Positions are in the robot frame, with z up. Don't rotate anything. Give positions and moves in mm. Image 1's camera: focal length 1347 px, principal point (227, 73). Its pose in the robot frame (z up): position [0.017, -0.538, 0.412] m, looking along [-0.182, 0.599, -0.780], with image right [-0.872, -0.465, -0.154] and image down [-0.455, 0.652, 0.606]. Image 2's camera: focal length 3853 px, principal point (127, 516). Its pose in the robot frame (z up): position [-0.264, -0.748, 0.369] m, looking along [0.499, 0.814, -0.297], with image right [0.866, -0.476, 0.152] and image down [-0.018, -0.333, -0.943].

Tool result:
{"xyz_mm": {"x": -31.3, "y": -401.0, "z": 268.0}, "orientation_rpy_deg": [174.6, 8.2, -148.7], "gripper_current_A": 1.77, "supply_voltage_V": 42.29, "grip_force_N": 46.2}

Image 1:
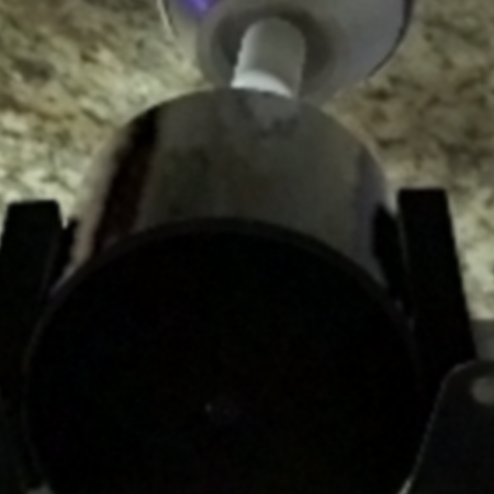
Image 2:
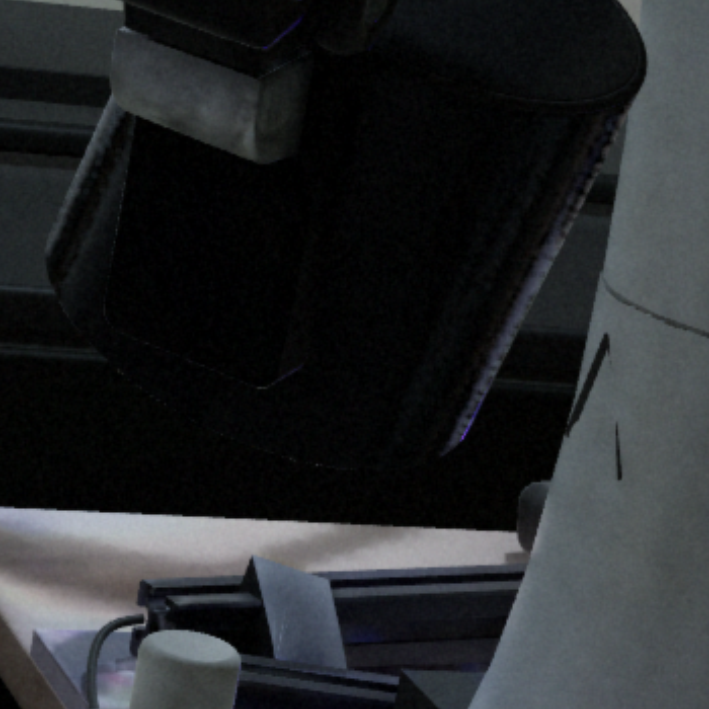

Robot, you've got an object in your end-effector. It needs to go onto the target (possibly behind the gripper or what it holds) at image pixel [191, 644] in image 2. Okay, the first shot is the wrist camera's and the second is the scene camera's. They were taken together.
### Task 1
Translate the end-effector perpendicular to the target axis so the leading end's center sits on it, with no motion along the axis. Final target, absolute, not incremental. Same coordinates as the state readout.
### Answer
{"x": -31.7, "y": -398.3, "z": 268.0}
